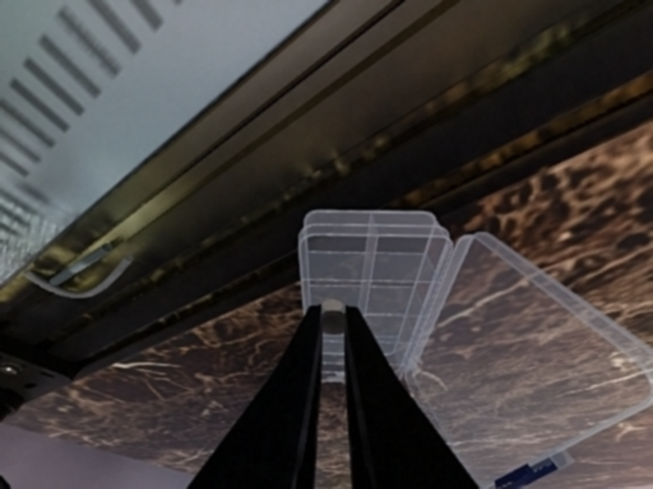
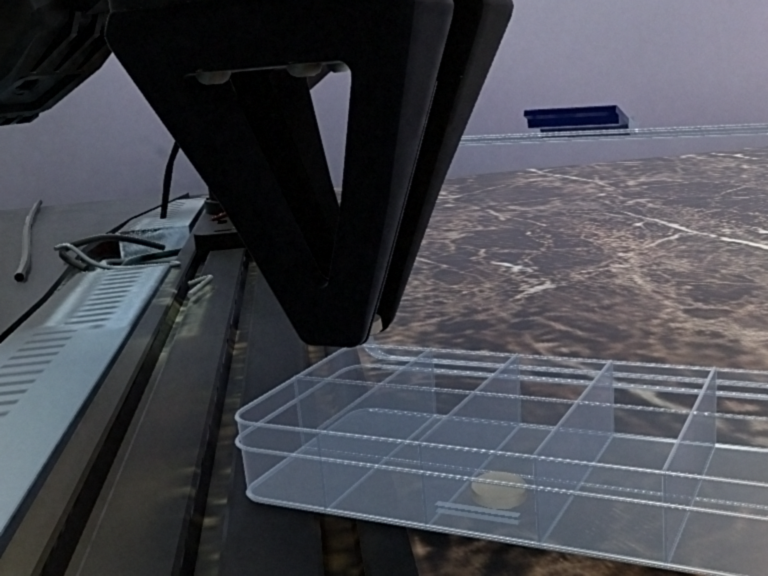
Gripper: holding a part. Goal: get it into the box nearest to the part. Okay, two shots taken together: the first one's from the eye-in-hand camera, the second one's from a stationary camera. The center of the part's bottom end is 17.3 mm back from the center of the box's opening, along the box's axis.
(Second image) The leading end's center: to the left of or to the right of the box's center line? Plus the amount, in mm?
Left, 7.8 mm

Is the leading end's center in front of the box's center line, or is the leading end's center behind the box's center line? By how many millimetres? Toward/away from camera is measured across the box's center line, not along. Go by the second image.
Behind, 3.2 mm

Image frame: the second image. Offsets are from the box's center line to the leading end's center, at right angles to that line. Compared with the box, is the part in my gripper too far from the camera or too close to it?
It's too far from the camera.

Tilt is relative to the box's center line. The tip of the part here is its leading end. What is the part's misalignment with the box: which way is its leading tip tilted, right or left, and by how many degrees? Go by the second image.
Right, 4 degrees

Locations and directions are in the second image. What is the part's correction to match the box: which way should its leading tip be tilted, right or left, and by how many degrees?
Left, 4 degrees
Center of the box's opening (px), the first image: (335, 298)
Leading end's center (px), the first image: (333, 317)
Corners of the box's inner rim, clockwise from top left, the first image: (302, 280), (369, 281), (364, 314), (305, 313)
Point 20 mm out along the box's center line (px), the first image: (335, 335)
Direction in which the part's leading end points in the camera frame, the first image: [0.04, -0.55, 0.83]
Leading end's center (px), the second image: (356, 337)
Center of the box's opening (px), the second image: (398, 410)
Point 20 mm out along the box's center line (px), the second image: (391, 326)
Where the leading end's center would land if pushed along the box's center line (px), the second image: (363, 409)
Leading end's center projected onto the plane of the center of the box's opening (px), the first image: (333, 286)

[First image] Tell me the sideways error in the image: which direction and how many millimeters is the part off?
Left, 0.8 mm

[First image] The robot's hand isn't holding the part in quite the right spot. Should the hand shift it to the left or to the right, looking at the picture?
It should shift it to the right.
